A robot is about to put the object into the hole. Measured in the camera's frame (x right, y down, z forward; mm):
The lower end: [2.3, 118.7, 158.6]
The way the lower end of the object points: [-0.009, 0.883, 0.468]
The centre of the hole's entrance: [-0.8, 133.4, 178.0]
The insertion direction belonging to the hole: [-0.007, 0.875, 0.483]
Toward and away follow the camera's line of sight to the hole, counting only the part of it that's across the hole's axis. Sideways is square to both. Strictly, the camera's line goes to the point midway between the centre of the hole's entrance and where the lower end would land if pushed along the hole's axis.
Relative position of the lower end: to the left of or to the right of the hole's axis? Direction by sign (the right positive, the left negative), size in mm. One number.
3
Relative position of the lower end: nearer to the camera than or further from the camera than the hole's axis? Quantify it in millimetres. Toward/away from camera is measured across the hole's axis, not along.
Nearer, 10 mm
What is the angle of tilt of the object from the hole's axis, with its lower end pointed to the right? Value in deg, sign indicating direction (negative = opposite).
0
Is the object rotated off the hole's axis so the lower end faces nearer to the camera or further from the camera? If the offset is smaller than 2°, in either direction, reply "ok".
ok
